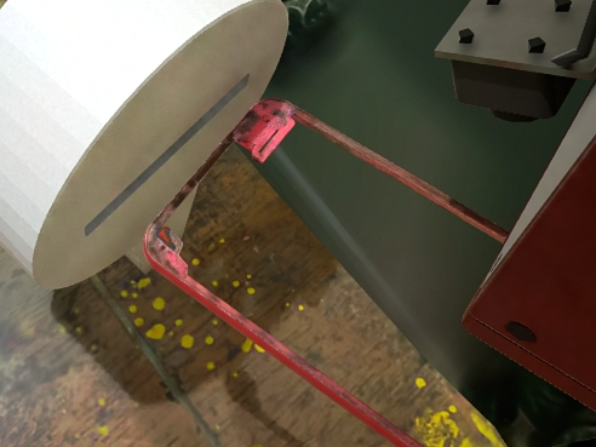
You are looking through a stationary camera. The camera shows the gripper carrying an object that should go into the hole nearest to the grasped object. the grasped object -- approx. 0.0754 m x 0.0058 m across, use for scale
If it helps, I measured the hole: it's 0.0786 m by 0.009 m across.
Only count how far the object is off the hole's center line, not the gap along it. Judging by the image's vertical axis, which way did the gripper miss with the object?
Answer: Up
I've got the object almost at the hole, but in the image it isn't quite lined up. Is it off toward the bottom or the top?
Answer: top
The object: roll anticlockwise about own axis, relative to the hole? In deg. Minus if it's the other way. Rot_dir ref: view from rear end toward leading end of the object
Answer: -5.3
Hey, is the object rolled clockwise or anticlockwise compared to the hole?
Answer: clockwise
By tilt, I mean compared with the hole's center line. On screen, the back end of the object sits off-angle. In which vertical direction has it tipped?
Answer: Up
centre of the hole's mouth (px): [171, 151]
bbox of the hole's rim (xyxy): [83, 71, 250, 237]
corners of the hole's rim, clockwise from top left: [83, 227], [250, 71], [247, 84], [85, 237]
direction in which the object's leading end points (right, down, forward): [-0.78, -0.50, 0.37]
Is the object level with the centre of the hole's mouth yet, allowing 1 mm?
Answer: no
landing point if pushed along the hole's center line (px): [177, 143]
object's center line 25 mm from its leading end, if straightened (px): [262, 216]
